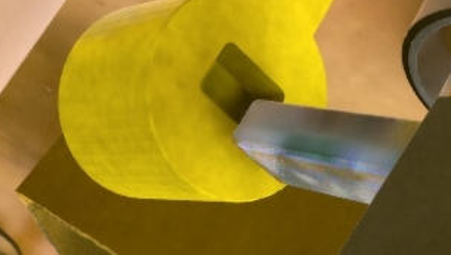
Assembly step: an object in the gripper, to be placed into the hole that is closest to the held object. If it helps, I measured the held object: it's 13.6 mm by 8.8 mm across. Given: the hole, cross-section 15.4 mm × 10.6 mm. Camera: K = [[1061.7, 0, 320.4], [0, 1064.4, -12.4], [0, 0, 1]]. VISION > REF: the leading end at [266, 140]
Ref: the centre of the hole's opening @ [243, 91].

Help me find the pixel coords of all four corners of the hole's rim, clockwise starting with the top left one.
[229, 38], [287, 94], [258, 143], [197, 87]
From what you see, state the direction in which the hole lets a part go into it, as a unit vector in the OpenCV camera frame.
[-0.62, 0.13, 0.77]
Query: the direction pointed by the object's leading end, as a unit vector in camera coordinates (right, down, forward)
[-0.60, 0.01, 0.80]
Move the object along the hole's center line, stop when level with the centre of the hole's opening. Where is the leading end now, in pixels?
[248, 141]
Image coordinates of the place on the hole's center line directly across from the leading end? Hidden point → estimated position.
[261, 89]
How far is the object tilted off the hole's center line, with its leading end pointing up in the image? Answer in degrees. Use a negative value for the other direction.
+7
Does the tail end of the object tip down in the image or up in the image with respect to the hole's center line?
Down
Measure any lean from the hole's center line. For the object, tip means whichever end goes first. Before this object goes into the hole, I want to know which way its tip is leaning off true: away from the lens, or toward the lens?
Away from the lens
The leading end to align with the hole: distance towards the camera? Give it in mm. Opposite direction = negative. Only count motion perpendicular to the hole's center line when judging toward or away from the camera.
+0.4
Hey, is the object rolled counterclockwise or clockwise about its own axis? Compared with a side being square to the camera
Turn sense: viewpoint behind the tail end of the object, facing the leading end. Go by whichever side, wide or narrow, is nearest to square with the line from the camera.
Clockwise
